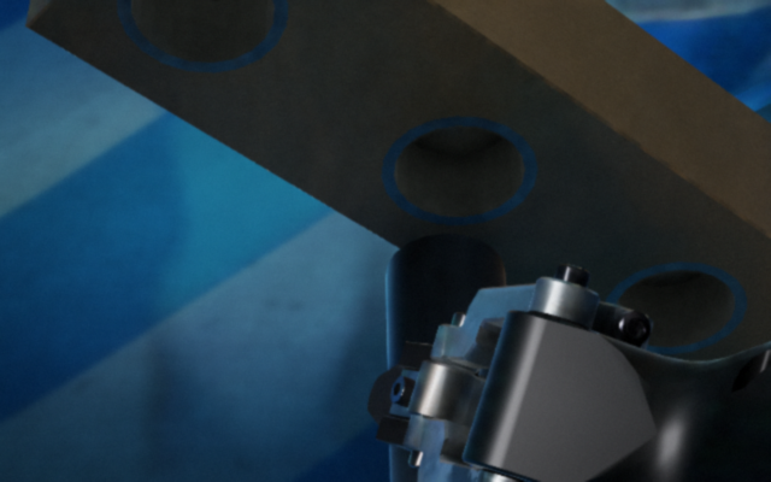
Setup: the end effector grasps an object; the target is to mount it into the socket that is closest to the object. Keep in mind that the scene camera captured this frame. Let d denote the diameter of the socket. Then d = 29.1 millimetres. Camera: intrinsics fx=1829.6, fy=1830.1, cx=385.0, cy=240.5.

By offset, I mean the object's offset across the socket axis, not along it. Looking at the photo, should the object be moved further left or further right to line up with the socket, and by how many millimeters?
Further right, 4.1 mm
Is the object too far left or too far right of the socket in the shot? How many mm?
Left, 4.1 mm
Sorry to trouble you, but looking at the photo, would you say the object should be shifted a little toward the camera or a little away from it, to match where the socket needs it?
toward
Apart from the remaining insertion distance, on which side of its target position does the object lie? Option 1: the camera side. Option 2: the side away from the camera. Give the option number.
2
